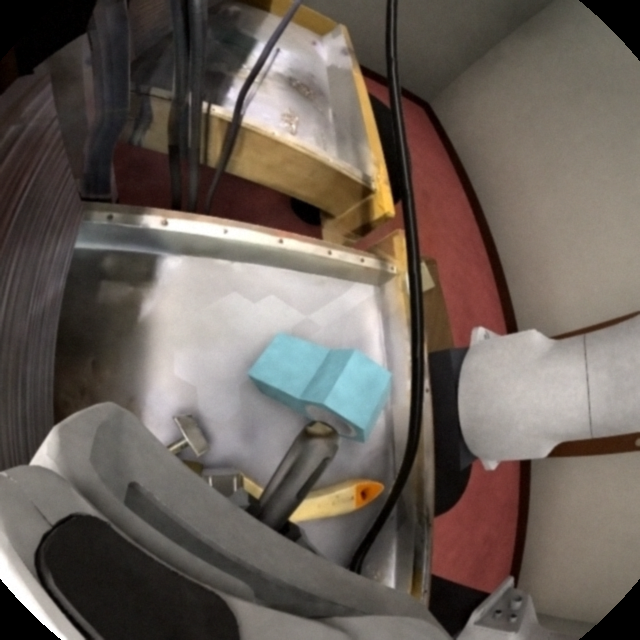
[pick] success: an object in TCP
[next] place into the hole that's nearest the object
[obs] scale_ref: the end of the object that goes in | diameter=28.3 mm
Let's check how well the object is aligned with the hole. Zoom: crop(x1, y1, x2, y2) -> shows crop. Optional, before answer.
crop(230, 390, 400, 560)
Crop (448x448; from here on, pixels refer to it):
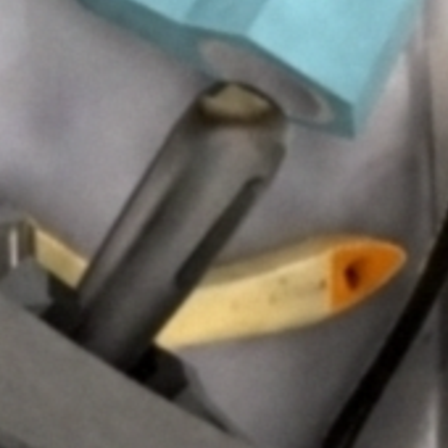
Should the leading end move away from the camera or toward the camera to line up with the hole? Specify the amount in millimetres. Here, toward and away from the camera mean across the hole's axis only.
Can't tell exactly from this view: somewhere between 0.0 mm and 11.0 mm away. A closer look or another angle would help.
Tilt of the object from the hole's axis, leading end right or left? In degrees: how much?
Right, 1°
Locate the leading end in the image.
(260, 92)
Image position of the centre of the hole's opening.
(264, 83)
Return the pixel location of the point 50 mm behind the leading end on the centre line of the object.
(152, 259)
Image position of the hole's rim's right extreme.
(321, 115)
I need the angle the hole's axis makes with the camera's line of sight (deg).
75°
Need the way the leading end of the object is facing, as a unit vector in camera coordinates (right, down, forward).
[0.51, -0.69, 0.50]
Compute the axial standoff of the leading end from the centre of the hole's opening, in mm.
3.9 mm
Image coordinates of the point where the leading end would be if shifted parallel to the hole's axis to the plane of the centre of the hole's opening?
(268, 80)
